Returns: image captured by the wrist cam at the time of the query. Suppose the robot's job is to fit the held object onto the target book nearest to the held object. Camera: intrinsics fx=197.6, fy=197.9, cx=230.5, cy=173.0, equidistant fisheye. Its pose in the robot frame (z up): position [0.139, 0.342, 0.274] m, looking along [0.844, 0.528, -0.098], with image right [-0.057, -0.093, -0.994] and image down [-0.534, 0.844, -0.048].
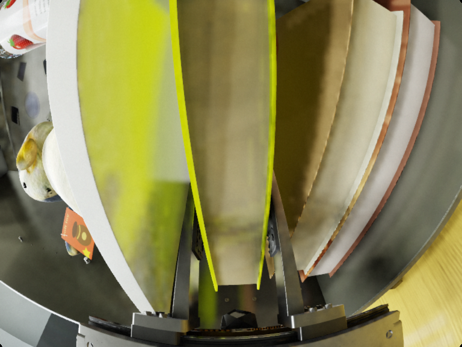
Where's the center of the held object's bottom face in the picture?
(253, 127)
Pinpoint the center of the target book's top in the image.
(276, 131)
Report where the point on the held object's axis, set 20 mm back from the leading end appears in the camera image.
(230, 128)
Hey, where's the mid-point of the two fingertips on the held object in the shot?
(232, 182)
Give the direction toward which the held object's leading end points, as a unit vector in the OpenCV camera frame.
[1.00, -0.05, -0.01]
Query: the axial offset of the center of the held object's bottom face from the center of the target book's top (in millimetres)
26
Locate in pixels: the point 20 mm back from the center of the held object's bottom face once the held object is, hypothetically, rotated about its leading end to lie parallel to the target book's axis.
(230, 126)
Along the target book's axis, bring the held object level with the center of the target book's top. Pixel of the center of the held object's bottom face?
(281, 130)
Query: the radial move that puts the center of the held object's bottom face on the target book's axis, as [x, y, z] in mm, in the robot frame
[11.2, 4.6, 0.0]
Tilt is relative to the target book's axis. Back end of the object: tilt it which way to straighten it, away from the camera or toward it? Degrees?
Toward the camera, 5°
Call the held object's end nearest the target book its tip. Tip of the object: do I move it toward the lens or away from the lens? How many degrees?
Away from the lens, 5°
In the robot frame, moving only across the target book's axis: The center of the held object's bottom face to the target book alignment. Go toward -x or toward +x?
+x
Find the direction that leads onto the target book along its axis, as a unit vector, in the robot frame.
[0.00, 0.00, -1.00]
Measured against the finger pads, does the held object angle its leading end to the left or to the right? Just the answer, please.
right
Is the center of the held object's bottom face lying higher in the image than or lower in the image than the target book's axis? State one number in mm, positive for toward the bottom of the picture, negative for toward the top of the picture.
-1
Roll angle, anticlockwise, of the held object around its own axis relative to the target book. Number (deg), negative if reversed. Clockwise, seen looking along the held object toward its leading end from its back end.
1
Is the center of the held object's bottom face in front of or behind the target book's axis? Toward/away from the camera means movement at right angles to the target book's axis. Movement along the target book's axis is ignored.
in front
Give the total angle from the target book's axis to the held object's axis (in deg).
8
